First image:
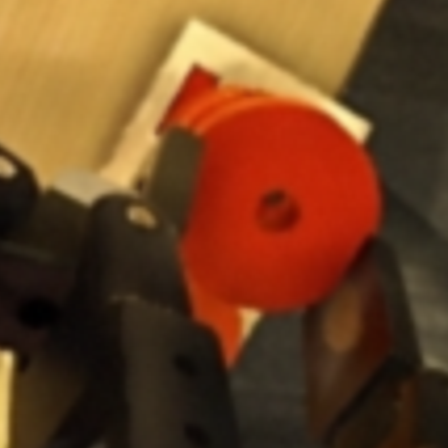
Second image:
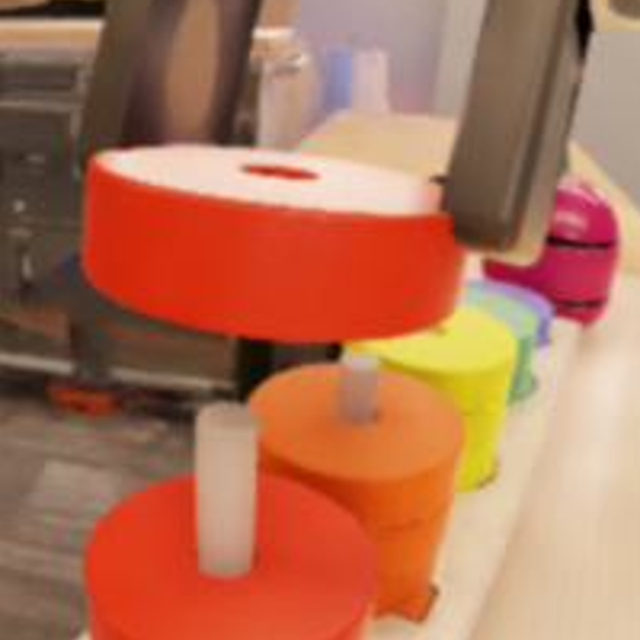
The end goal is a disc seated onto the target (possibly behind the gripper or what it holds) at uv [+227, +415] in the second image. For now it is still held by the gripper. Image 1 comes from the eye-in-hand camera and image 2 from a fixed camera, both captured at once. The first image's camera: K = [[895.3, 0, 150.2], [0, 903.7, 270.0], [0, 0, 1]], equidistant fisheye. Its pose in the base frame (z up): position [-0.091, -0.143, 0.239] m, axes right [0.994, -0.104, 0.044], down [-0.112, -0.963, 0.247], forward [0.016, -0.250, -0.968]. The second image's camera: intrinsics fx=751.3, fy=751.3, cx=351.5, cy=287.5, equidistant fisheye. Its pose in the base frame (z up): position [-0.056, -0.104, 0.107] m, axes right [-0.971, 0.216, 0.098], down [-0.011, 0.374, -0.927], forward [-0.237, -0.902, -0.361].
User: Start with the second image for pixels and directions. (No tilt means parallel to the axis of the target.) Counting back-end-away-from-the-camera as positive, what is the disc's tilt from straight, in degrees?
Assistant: 5 degrees

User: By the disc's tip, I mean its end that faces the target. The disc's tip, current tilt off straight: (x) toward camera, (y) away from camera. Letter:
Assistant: x

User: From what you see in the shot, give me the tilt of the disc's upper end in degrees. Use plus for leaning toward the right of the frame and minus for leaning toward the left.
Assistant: 3°

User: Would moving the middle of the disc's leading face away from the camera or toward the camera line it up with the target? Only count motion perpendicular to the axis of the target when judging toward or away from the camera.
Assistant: Away

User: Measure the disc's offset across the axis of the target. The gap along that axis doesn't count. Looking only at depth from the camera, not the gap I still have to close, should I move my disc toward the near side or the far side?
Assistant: Toward the far side.

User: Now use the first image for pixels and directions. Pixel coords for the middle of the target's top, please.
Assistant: (272, 189)

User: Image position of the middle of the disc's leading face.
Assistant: (268, 196)

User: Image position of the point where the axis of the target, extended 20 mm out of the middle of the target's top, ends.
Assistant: (292, 207)

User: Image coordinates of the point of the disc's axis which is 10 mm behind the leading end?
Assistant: (275, 211)

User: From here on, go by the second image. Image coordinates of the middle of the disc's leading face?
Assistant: (270, 275)

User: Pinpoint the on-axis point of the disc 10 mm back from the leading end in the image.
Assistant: (282, 174)

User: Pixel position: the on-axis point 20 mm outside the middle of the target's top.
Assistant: (233, 240)

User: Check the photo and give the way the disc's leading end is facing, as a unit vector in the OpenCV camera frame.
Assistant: [-0.14, 0.95, 0.27]

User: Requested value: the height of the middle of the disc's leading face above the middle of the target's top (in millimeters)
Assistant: 17.1

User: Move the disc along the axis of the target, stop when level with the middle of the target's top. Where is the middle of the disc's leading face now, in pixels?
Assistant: (262, 424)

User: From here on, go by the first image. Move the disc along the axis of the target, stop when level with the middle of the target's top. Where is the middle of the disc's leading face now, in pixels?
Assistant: (254, 181)
